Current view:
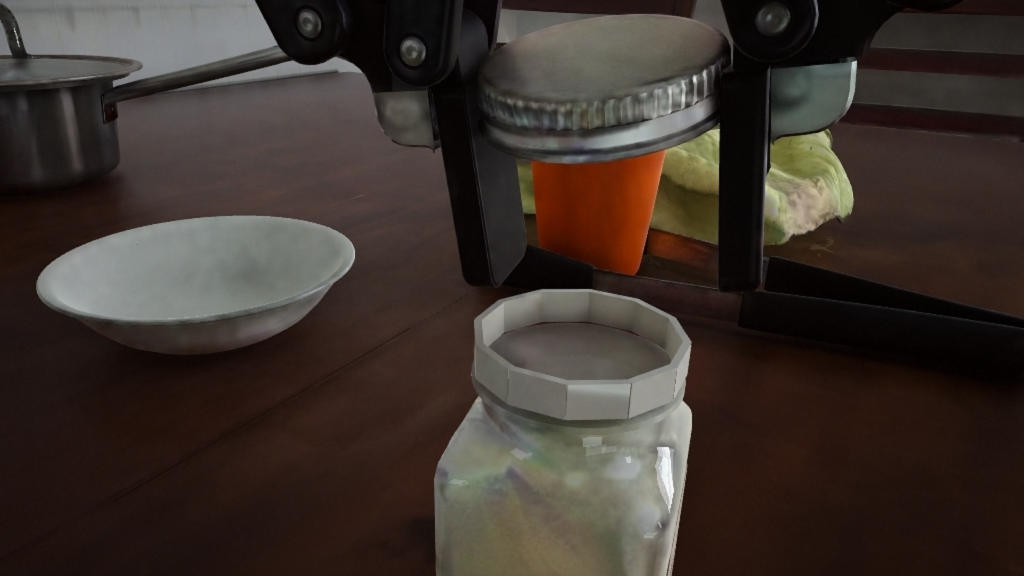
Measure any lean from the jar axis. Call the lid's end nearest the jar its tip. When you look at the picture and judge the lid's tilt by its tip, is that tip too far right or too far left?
The tip is too far right.

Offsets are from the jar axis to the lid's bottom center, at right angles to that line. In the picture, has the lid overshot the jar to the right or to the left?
It has overshot to the right.

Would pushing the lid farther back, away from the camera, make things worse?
Yes

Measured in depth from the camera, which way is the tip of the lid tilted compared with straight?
Away from the camera

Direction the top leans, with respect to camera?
Toward the camera.
